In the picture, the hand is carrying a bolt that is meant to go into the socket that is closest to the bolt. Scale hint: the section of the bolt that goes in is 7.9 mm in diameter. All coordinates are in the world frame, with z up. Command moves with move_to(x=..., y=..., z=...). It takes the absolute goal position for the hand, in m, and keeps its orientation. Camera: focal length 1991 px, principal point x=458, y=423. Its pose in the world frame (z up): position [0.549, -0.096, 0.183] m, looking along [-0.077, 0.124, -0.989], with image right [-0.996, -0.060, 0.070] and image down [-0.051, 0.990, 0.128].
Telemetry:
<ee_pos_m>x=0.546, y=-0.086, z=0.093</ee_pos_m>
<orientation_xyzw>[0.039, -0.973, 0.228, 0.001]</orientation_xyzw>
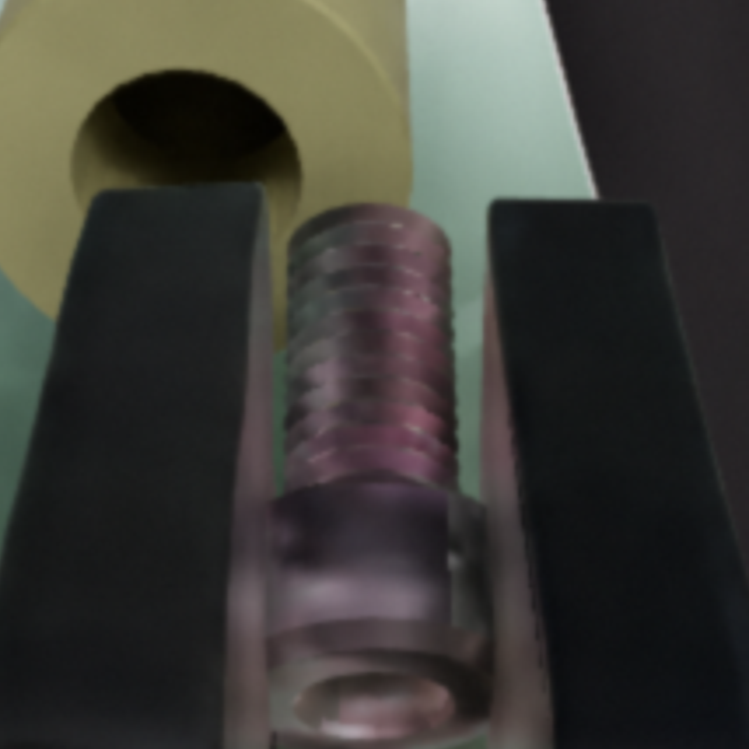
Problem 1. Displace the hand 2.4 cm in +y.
move_to(x=0.546, y=-0.062, z=0.093)

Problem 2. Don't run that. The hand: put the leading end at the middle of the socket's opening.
move_to(x=0.555, y=-0.089, z=0.086)

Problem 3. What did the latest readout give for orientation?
[0.039, -0.973, 0.228, 0.001]
